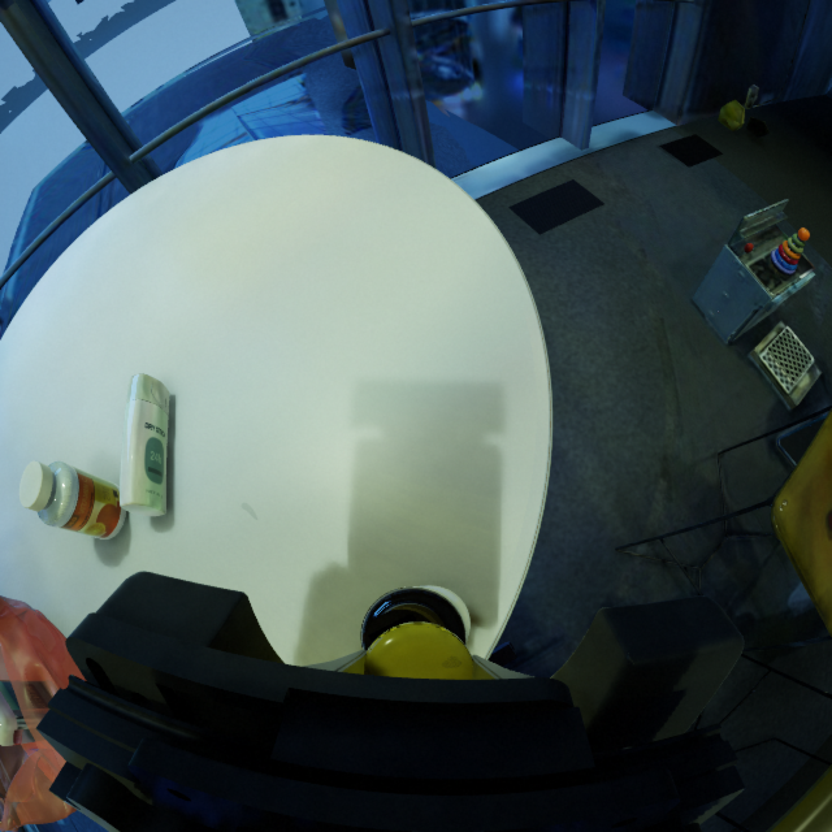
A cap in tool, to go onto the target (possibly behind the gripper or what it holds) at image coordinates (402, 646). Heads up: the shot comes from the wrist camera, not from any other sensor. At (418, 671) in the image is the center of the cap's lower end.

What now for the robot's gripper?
Swing the cap's back end 8° left, pivoting on its leading end. Shift the cap 8.2 mm left and 8.4 mm up in the image. Then guide it straight on.

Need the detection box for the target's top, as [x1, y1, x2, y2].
[364, 609, 440, 681]

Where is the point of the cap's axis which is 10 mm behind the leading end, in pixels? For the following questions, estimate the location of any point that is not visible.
(418, 676)

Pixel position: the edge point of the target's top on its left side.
(364, 644)

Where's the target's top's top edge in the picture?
(402, 608)

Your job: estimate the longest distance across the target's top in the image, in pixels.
77 px

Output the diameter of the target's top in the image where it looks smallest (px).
72 px

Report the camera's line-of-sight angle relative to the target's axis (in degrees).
14°

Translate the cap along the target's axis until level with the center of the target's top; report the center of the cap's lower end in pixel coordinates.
(422, 665)

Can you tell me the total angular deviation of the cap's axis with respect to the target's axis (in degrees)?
8°
